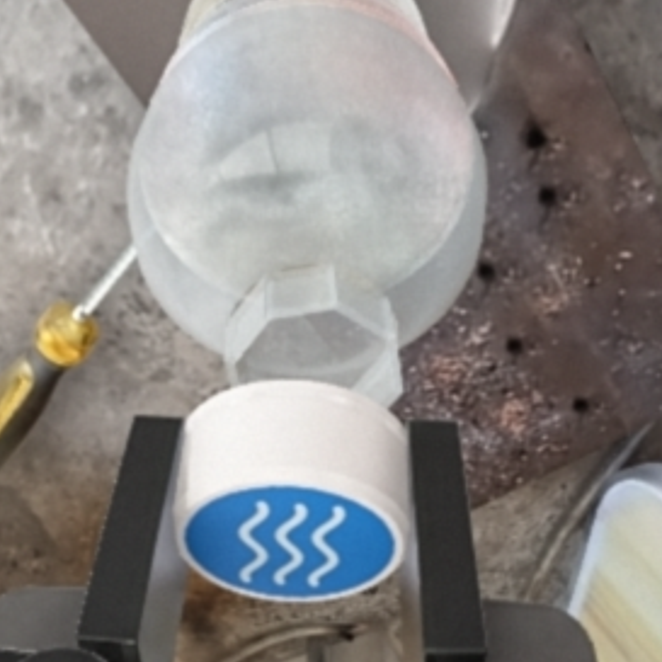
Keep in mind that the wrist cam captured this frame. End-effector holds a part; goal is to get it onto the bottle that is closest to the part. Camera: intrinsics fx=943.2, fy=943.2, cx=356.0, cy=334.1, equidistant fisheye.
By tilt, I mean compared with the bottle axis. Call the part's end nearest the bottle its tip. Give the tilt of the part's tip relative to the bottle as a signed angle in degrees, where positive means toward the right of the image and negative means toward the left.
+4°
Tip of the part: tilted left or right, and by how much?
Right by 4°
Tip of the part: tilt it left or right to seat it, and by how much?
Left by 4°
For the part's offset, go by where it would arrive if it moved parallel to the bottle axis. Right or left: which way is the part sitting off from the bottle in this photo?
left
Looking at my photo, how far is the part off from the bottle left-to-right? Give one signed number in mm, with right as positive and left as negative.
-3 mm
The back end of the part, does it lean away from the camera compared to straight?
Yes
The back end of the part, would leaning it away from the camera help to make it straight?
No
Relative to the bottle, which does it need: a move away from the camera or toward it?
toward
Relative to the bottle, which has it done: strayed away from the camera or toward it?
away
